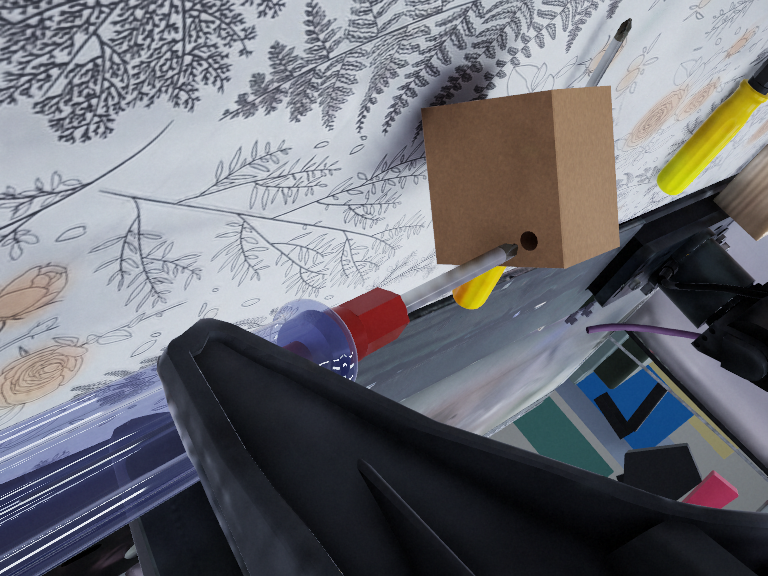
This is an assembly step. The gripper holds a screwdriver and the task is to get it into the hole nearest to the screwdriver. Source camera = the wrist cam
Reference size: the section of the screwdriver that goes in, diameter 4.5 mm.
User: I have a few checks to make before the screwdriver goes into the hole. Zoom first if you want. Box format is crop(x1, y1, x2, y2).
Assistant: crop(430, 160, 560, 290)
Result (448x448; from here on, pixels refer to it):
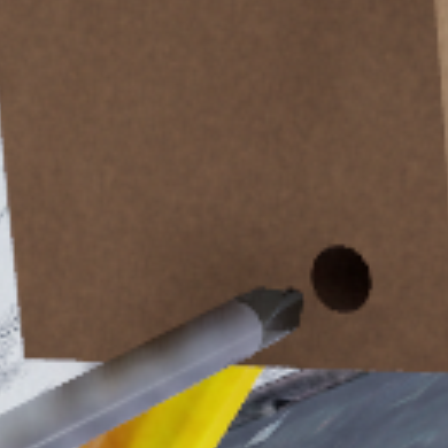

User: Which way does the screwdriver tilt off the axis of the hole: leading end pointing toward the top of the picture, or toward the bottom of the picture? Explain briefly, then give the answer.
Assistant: Leading end at (298, 297)
30 mm back along its center line: (96, 401)
If it were straight, that would be at (71, 373)
The difference has a component of 34.0 px toward the bottom of the picture
At about 14.07 px/mm, that's 34.0 / 14.07 = 2.4 mm
Its tail end leans asin(2.4 / 30) = 5° that way, so its leading end points toward the top of the picture
=> up

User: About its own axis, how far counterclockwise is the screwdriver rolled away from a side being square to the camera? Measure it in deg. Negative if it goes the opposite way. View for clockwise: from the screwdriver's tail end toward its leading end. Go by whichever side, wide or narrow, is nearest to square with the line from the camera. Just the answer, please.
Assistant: -24

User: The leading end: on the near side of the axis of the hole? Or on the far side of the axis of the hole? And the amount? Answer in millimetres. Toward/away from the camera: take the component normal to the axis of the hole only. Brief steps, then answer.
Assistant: Leading end at (298, 297), hole at (341, 279)
Gap along the axis ≈ 9.5 mm
Pushed straight in, it lands at (360, 276)
Its miss has a component of 19.4 px to the near side
Scale that way ≈ 10.44 px/mm
Offset = 19.4 / 10.44 = 1.9 mm
=> 1.9 mm to the near side

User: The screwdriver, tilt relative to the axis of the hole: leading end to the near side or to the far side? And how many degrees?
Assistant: 2 deg to the far side

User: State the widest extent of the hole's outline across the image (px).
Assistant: 69

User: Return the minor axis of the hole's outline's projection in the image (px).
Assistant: 58

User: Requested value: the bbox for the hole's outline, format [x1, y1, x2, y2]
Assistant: [311, 245, 371, 313]

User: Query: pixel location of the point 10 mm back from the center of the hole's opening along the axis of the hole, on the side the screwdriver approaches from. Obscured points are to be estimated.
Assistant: (274, 301)
